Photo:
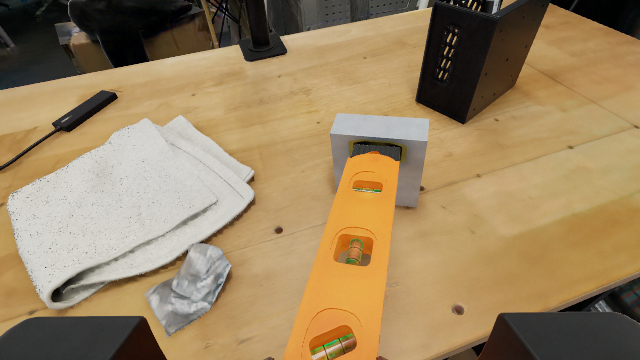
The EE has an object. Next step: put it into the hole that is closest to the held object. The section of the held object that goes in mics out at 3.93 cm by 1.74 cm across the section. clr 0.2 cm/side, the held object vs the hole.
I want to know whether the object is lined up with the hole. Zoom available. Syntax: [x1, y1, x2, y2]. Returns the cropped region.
[280, 40, 540, 300]
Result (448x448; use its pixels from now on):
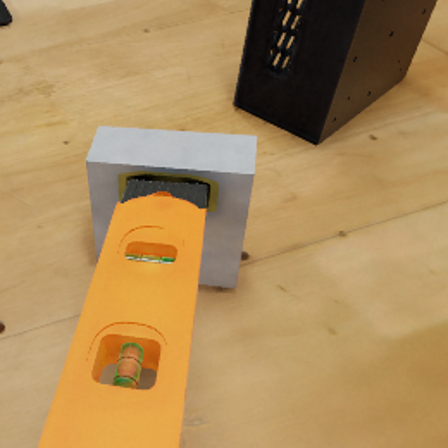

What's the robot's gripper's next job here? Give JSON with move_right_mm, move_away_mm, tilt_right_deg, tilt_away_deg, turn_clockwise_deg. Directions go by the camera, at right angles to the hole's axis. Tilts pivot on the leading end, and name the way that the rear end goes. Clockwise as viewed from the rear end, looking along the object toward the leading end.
{"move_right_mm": 0.2, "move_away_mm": 6.0, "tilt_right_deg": 0, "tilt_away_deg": 8, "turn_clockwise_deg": 0}

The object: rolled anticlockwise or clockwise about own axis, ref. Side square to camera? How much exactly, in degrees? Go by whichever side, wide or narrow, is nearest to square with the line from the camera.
Anticlockwise, 9°

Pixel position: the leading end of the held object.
[167, 188]

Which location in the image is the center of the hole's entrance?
[167, 191]

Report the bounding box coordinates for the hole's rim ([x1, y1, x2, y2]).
[125, 174, 210, 209]

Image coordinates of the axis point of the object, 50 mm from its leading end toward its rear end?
[154, 250]

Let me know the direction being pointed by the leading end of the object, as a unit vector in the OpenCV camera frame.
[0.25, -0.62, 0.75]

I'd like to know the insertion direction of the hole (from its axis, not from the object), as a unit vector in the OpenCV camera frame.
[0.26, -0.71, 0.65]

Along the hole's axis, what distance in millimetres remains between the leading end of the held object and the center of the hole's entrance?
4 mm

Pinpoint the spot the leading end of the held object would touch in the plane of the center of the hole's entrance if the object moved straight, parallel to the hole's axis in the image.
[168, 183]
